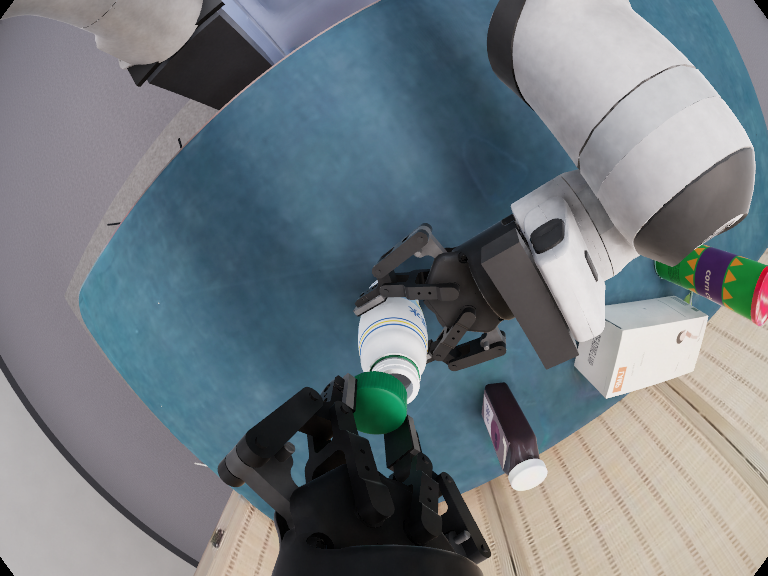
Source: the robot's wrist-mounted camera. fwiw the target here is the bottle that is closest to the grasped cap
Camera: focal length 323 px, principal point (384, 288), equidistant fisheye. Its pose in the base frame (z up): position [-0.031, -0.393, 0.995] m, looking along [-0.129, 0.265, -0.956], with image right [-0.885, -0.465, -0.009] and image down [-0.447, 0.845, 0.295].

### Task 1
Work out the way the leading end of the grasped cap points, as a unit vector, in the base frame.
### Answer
[-0.01, -0.07, -1.00]

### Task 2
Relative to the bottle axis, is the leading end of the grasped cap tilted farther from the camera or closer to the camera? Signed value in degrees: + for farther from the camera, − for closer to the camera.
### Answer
-3

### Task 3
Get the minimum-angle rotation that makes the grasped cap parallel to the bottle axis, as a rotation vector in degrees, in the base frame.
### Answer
[4, -1, 0]

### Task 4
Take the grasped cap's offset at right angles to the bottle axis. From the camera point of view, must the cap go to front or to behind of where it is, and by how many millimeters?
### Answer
To behind, 2.3 mm

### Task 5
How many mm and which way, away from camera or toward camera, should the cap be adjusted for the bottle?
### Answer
2.3 mm away from the camera.

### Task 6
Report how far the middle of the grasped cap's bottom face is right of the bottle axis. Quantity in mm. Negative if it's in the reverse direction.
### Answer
-12.7

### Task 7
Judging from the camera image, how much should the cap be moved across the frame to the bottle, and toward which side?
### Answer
12.7 mm toward the right

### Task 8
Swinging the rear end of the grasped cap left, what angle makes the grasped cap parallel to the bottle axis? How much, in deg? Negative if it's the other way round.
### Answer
-2

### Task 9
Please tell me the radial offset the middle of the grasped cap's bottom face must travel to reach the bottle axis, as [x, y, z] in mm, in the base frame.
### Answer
[-12.4, -3.8, 0.0]
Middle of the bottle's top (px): (394, 388)
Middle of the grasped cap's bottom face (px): (375, 396)
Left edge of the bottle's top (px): (369, 388)
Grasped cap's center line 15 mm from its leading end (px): (373, 411)
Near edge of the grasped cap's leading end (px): (375, 370)
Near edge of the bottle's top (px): (395, 368)
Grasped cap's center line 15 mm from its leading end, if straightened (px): (374, 410)
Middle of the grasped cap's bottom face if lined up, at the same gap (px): (394, 399)
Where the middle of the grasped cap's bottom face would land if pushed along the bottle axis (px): (376, 386)
